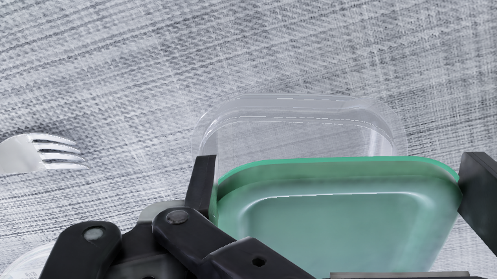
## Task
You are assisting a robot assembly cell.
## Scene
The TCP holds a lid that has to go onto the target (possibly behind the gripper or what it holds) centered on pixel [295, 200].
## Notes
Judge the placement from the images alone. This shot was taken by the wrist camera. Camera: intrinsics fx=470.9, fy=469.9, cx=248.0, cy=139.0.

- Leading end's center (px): (327, 234)
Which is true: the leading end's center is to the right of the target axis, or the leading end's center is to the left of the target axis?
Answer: Right
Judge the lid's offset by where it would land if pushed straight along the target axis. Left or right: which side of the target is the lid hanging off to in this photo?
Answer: right
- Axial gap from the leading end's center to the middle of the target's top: 20 mm
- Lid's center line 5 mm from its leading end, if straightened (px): (327, 243)
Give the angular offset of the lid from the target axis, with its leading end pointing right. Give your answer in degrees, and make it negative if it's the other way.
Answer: -6
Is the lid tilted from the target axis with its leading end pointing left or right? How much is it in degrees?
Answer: 6° left
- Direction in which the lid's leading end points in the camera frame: [-0.01, -0.71, 0.70]
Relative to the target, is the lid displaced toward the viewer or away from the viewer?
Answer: Toward the viewer
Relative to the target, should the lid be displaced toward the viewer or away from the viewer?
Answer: Away from the viewer
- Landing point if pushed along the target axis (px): (325, 199)
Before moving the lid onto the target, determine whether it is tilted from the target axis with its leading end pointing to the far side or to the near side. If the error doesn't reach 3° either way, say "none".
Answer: Near side
